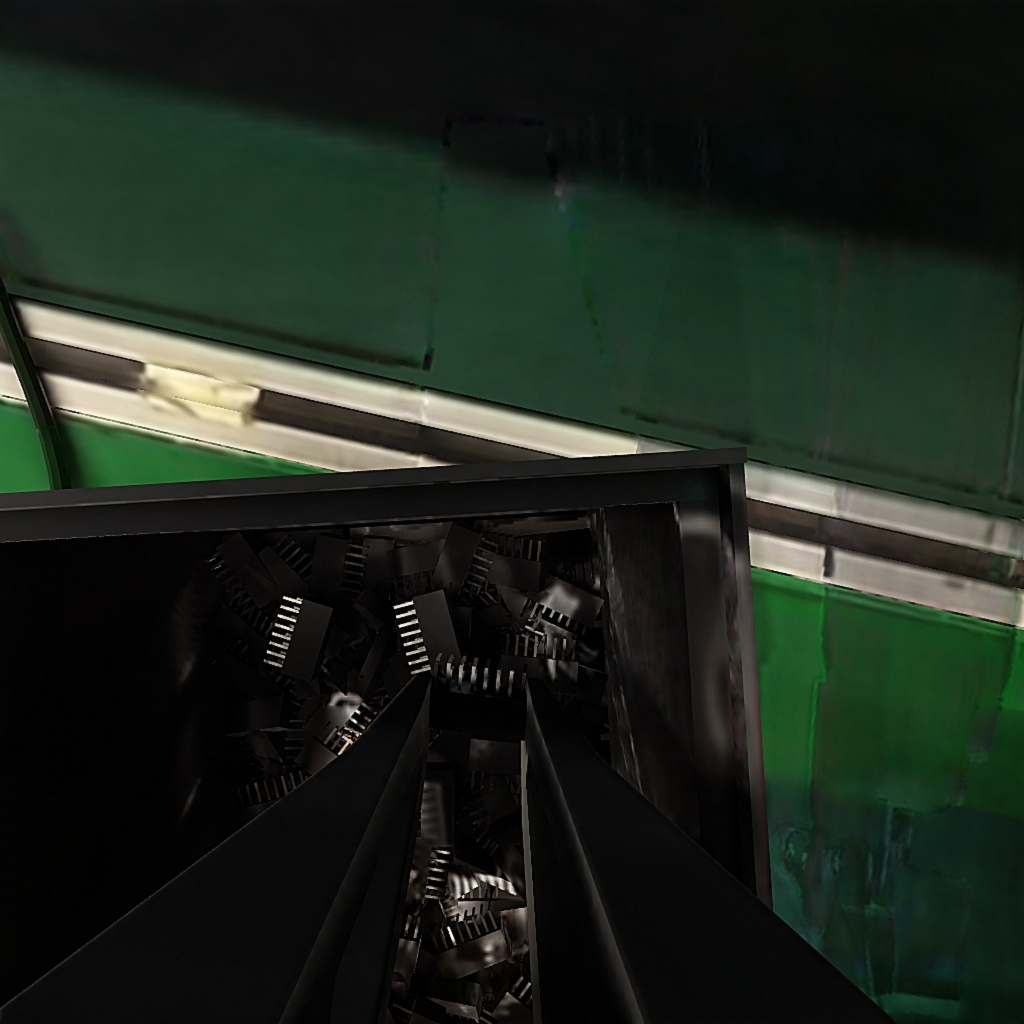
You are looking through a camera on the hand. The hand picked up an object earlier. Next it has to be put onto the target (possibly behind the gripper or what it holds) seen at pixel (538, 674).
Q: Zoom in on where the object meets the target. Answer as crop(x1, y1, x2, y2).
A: crop(400, 510, 680, 790)
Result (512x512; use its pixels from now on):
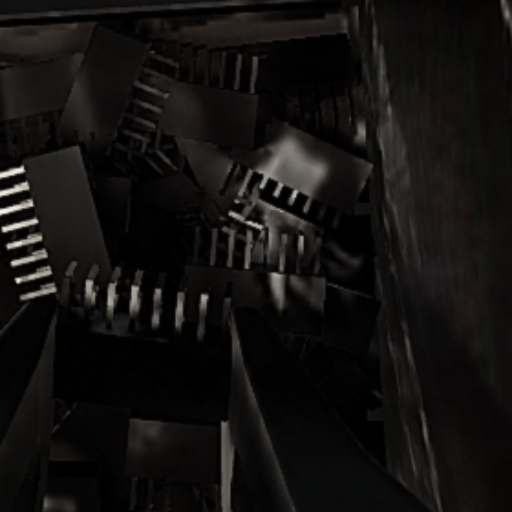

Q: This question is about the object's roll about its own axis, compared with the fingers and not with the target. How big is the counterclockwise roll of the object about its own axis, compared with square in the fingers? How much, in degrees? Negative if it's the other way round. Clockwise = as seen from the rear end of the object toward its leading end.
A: -1

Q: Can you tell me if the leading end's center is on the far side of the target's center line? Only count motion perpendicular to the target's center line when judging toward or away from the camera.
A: No

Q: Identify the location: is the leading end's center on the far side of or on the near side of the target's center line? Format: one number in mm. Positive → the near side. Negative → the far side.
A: +4.8

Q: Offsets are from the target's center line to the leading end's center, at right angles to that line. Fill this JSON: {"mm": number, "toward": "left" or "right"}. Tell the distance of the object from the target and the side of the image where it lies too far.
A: {"mm": 13.3, "toward": "left"}

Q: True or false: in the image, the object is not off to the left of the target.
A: False

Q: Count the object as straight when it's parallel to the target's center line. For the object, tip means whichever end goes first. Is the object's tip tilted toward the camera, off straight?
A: Yes.

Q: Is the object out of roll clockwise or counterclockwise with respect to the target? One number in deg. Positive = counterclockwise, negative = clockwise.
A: -1

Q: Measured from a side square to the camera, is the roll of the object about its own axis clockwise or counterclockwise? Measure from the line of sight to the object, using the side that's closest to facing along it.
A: Counterclockwise
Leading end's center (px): [147, 328]
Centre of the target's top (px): [253, 300]
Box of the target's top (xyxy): [179, 264, 327, 337]
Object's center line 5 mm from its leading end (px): [140, 351]
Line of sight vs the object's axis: 30°
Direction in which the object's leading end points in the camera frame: [0.09, -0.17, 0.98]
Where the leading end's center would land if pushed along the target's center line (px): [164, 260]
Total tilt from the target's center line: 11°
